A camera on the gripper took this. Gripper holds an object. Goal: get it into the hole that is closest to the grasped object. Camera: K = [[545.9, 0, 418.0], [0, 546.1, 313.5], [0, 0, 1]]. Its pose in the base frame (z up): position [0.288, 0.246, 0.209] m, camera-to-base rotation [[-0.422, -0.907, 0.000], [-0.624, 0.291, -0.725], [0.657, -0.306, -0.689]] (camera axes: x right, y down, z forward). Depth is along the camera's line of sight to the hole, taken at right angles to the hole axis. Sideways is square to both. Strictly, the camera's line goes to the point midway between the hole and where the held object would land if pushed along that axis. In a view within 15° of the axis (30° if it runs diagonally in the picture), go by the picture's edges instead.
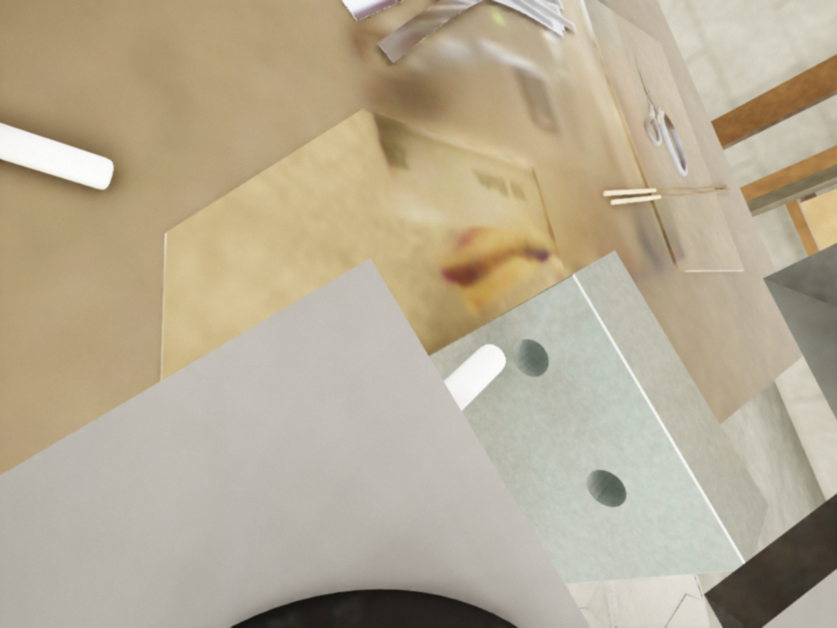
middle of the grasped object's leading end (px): [494, 355]
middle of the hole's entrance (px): [530, 358]
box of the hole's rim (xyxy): [513, 339, 548, 376]
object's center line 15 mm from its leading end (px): [474, 375]
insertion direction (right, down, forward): [0.62, -0.29, 0.73]
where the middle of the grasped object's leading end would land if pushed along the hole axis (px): [515, 341]
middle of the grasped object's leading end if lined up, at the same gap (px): [509, 373]
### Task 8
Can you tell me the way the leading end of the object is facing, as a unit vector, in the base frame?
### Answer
[0.14, -0.99, 0.05]
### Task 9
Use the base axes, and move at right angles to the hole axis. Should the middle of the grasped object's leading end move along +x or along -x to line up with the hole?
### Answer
-x
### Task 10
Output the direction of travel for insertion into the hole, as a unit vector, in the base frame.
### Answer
[0.00, -1.00, 0.00]
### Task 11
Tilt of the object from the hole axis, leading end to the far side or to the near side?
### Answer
near side
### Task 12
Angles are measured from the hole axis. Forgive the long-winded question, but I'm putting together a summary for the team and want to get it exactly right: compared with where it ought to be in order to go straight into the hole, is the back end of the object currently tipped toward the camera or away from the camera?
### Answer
Away
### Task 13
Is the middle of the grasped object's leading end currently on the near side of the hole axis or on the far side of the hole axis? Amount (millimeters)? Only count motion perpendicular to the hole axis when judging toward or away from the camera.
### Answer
1.3 mm to the far side
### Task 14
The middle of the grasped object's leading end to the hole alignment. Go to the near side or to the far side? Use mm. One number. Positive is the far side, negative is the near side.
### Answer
-1.3
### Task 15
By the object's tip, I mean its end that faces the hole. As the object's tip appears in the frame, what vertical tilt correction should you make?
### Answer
Tip tilted down
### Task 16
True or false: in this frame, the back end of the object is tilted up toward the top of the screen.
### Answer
False
